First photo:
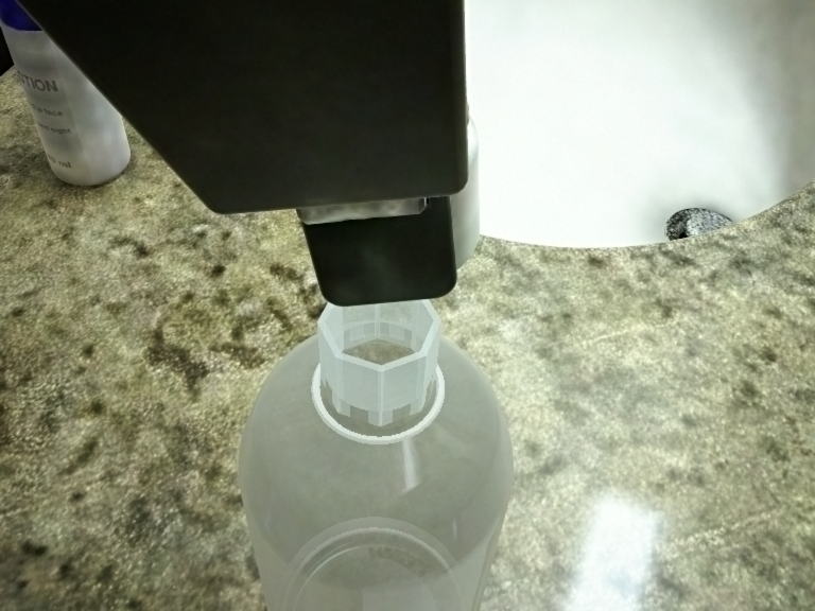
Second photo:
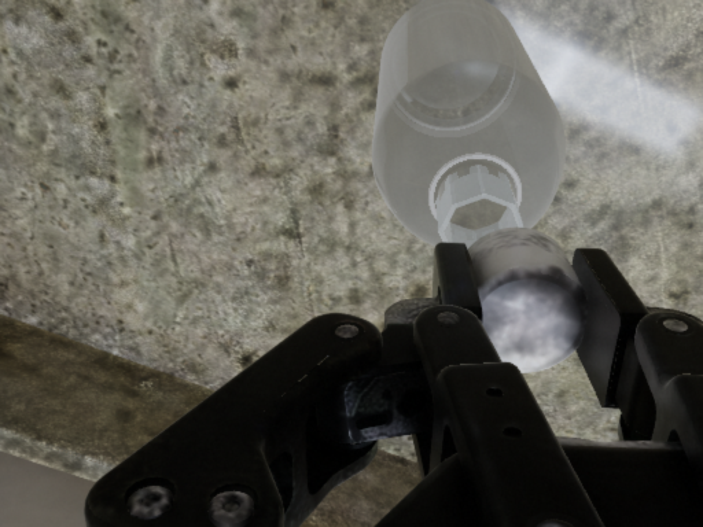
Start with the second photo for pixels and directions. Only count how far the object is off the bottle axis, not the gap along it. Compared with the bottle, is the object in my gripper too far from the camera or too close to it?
It's too far from the camera.
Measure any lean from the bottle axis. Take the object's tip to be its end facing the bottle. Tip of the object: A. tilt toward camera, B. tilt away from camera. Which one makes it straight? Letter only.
A
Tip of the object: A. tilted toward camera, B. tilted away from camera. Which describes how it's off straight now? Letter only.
B
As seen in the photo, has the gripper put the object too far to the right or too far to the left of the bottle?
It has put it too far to the right.
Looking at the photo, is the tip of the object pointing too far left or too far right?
It's pointing too far left.
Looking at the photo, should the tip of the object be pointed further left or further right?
It should be pointed further right.
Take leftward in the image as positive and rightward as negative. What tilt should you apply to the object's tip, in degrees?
-2°
